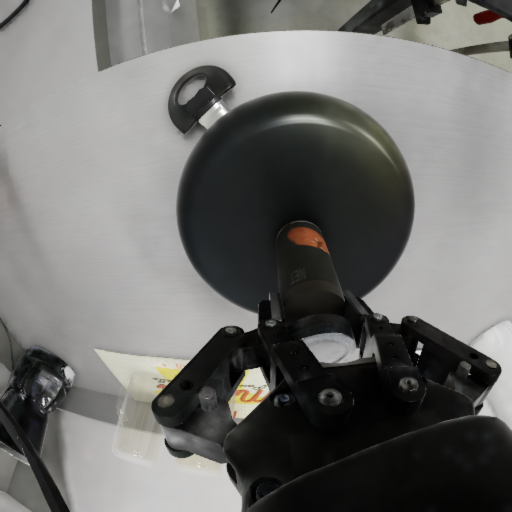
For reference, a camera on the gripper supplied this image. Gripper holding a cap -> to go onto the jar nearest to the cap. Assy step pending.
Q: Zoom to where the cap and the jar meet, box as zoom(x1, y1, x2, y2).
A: zoom(250, 280, 360, 390)
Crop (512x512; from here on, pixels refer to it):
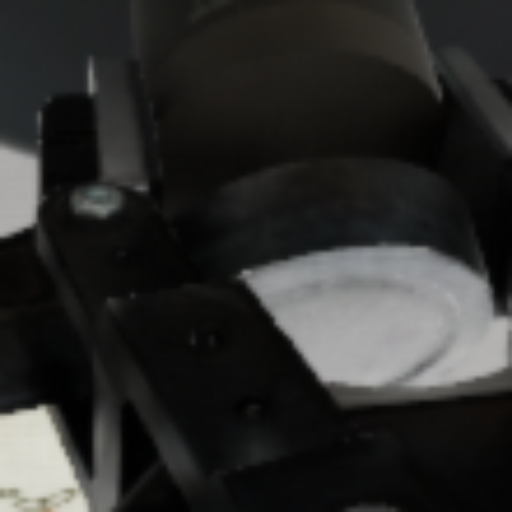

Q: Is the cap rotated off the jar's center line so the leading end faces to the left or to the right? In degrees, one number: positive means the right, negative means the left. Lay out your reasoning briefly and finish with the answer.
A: Leading end at (308, 259)
10 mm back along its center line: (321, 329)
If it were straight, that would be at (319, 324)
The difference has a component of 1.2 px to the right
At about 8.6 px/mm, that's 1.2 / 8.6 = 0.1 mm
Its tail end leans asin(0.1 / 10) = 1° that way, so its leading end points to the left
Answer: -1

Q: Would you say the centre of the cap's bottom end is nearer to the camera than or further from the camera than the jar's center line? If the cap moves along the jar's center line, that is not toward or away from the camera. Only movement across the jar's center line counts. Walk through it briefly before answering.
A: Leading end at (308, 259), jar at (298, 171)
Gap along the axis ≈ 11.6 mm
Pushed straight on, it lands at (296, 190)
Its miss has a component of 17.8 px further from the camera
Scale that way ≈ 5.24 px/mm
Offset = 17.8 / 5.24 = 3.4 mm
Answer: Further

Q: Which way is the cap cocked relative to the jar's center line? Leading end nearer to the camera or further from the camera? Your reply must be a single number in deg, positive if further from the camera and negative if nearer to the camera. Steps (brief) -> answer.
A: If it were straight, the cap would be seen about 51° from end-on
It's seen about 58° from end-on
Its tail end leans 58 - 51 = 7° further from the camera, so its leading end points nearer to the camera
Answer: -7
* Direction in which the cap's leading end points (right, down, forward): [-0.02, -0.64, 0.77]
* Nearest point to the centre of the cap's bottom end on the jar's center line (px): (311, 240)
